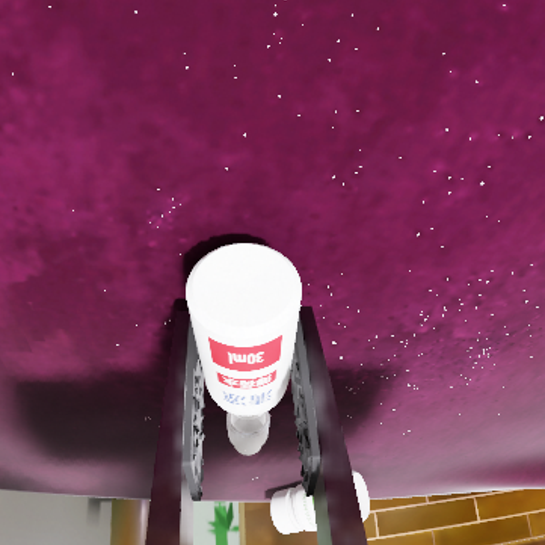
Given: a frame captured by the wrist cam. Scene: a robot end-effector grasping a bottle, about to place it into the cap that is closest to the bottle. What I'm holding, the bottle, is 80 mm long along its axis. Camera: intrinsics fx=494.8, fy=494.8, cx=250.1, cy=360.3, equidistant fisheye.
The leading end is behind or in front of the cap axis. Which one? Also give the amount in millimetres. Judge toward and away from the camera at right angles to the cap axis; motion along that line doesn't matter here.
In front, 3.4 mm
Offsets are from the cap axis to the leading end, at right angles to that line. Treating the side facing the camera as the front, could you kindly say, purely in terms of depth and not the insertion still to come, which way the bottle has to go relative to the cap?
Toward the back
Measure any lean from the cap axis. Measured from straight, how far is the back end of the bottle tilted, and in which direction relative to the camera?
7°, toward the camera
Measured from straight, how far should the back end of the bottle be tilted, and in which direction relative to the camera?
7°, away from the camera
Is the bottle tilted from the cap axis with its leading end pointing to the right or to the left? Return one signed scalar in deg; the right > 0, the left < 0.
1
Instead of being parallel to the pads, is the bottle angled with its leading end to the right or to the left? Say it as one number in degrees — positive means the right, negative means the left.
0
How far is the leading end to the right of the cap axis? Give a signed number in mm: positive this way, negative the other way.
-0.1
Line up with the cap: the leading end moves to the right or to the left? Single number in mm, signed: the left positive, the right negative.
-0.1
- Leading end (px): [248, 402]
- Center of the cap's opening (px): [248, 417]
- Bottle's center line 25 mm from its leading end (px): [247, 376]
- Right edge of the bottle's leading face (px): [266, 402]
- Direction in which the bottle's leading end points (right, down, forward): [0.01, 0.44, 0.90]
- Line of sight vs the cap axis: 26°
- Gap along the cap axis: 19.8 mm
